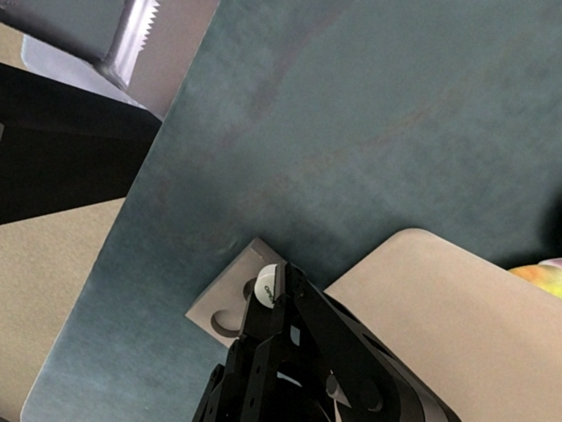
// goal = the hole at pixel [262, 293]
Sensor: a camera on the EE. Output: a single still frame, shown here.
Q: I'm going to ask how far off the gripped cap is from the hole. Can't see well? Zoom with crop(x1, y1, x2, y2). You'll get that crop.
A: crop(210, 230, 330, 350)
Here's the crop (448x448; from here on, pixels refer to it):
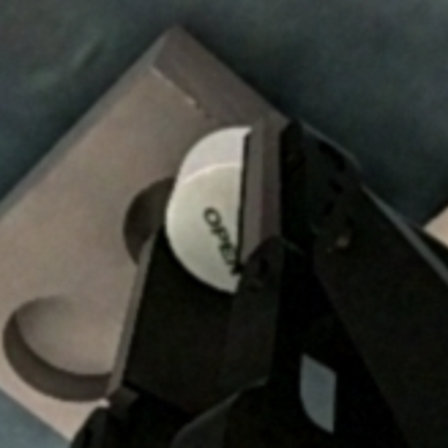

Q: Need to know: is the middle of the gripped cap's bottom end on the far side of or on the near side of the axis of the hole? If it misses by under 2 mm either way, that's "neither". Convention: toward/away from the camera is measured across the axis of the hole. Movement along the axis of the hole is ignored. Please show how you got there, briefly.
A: Leading end at (249, 189), hole at (194, 238)
Gap along the axis ≈ 4.7 mm
Pushed straight in, it lands at (251, 176)
Its miss has a component of 73.2 px to the near side
Scale that way ≈ 3.53 px/mm
Offset = 73.2 / 3.53 = 20.7 mm
Answer: near side

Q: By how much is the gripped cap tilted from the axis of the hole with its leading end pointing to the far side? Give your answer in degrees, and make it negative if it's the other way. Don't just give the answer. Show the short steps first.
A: If it were straight, the gripped cap would be seen about 38° from end-on
It's seen about 38° from end-on
Its tail end leans 38 - 38 = 0°
Answer: 0
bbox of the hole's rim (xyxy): [123, 175, 268, 297]
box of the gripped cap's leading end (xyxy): [179, 127, 320, 249]
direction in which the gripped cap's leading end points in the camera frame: [0.11, -0.27, 0.96]
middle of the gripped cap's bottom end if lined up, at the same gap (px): (191, 252)
